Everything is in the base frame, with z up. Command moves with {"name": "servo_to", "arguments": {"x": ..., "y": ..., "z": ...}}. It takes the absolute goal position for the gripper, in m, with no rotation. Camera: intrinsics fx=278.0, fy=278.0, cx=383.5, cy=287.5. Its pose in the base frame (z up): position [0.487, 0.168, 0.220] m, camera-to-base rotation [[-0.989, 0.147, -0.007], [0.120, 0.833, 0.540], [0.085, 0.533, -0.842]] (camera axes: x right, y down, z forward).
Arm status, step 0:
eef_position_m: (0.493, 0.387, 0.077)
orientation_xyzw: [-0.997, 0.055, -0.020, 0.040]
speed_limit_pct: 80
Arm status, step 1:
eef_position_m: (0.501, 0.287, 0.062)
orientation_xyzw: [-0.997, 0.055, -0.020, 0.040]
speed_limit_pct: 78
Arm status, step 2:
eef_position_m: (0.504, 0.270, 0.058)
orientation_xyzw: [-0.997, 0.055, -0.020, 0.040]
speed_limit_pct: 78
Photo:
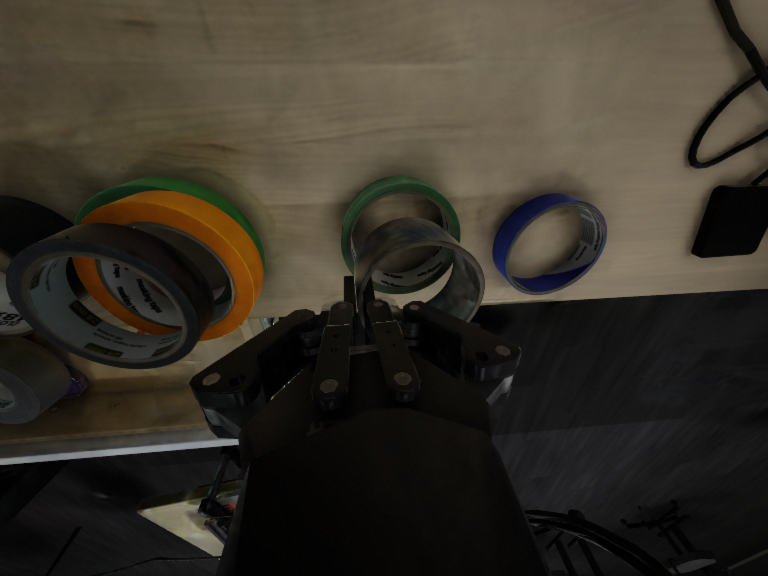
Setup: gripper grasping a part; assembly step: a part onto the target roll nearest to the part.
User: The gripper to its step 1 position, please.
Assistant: {"name": "servo_to", "arguments": {"x": 0.501, "y": 0.287, "z": 0.062}}
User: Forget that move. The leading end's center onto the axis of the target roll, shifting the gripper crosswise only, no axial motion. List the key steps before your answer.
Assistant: Now at (0.504, 0.270, 0.058)
Move by (0.001, -0.016, 0.000)
x: 0.504 + 0.001 = 0.505
y: 0.270 - 0.016 = 0.254
z: 0.058 + 0.000 = 0.058
So: {"name": "servo_to", "arguments": {"x": 0.505, "y": 0.254, "z": 0.058}}
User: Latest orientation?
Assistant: [-0.997, 0.055, -0.020, 0.040]
